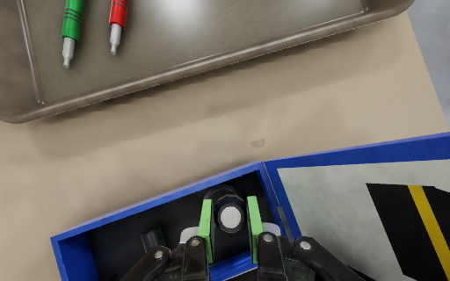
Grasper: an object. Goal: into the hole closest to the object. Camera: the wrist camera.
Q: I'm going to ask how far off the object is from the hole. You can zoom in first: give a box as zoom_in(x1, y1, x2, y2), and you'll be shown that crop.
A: zoom_in(180, 160, 280, 260)
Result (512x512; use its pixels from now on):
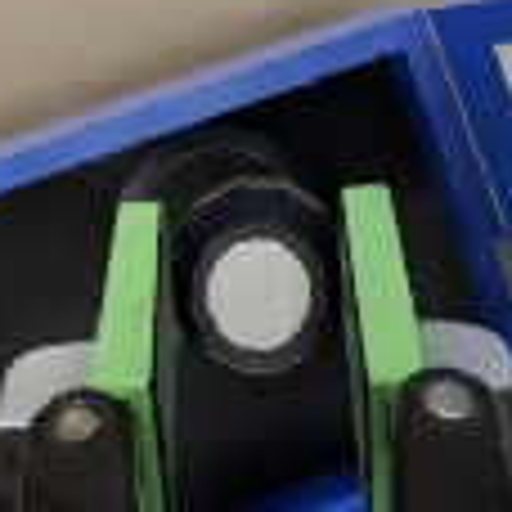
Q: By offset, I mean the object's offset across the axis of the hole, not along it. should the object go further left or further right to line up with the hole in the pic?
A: further left
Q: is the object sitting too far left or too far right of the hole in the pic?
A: too far right
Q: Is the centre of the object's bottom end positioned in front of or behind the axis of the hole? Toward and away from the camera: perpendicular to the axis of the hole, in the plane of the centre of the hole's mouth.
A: behind
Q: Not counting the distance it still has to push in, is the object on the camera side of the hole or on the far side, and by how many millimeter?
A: On the far side, 2 mm.
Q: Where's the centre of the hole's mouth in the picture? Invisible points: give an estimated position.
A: (220, 238)
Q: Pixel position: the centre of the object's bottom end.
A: (258, 260)
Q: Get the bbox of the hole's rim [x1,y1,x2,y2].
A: [131, 147, 310, 330]
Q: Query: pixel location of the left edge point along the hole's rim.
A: (131, 230)
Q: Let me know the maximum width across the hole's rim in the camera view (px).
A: 184 px
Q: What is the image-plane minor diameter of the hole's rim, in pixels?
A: 177 px
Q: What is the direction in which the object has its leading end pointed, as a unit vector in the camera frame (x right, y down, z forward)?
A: [0.03, 0.17, 0.98]
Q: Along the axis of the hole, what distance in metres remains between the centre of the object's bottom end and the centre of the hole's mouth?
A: Hard to tell from this far: probably 0.000 to 0.019 m. A closer look would help.
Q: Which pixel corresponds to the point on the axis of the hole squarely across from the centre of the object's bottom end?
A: (219, 247)
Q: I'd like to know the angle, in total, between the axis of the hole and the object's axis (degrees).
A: 6°
